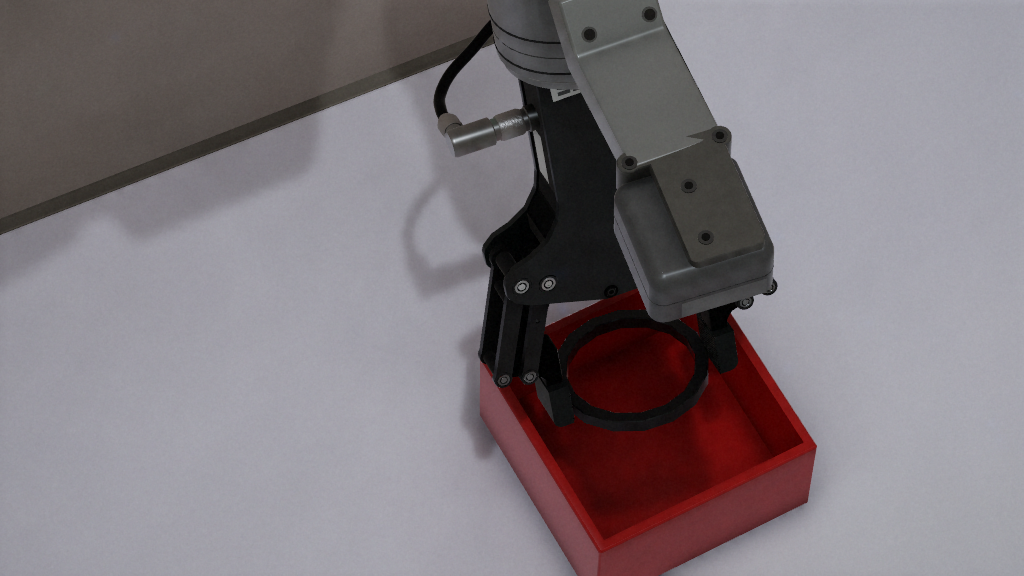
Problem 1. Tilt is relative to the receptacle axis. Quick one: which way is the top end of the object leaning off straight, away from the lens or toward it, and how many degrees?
Away from the lens, 14°

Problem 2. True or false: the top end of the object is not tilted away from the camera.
False

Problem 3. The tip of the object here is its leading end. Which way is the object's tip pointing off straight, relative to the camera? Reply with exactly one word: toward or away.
toward

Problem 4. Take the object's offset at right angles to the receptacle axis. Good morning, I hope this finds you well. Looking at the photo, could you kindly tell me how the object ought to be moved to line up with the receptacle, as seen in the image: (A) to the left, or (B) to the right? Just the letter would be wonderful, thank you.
B

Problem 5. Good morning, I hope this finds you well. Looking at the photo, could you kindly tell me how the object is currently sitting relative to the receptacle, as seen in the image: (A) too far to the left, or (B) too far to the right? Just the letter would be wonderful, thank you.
A

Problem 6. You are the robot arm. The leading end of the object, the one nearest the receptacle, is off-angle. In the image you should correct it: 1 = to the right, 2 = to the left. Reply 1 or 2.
2

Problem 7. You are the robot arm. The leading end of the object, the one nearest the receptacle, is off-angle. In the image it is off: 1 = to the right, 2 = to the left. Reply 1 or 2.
1

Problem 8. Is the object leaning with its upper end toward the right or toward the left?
Its upper end is leaning toward the left.
